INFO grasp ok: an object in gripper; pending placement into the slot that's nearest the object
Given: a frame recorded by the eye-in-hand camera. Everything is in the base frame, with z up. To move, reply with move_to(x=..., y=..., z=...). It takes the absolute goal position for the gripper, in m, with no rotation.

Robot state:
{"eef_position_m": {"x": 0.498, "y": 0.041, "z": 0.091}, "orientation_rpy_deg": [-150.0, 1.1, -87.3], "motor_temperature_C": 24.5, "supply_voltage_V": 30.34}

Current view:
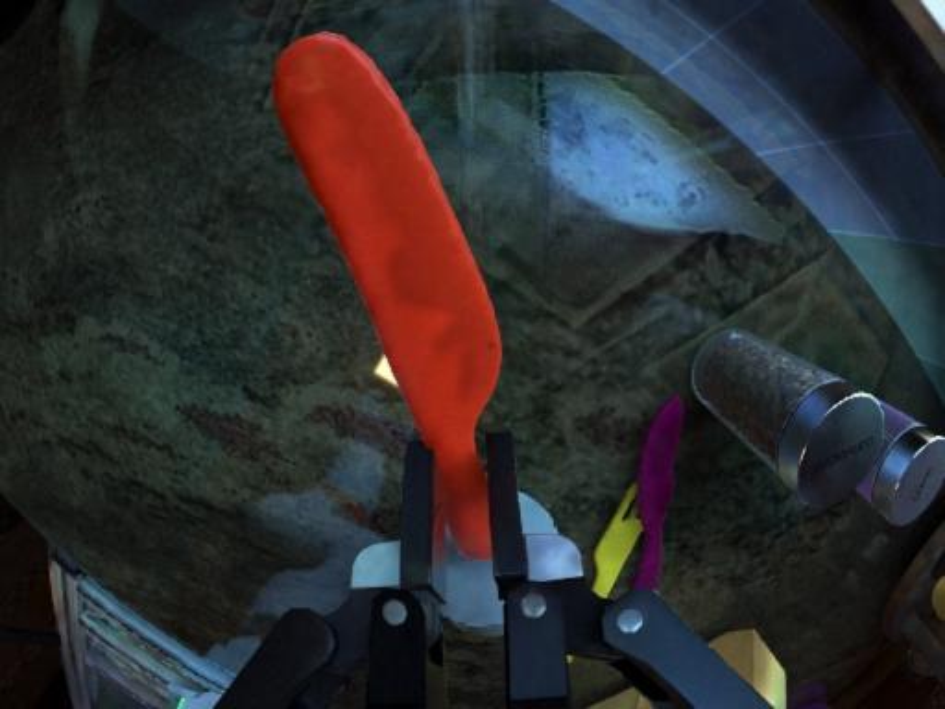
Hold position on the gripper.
move_to(x=0.498, y=0.041, z=0.091)
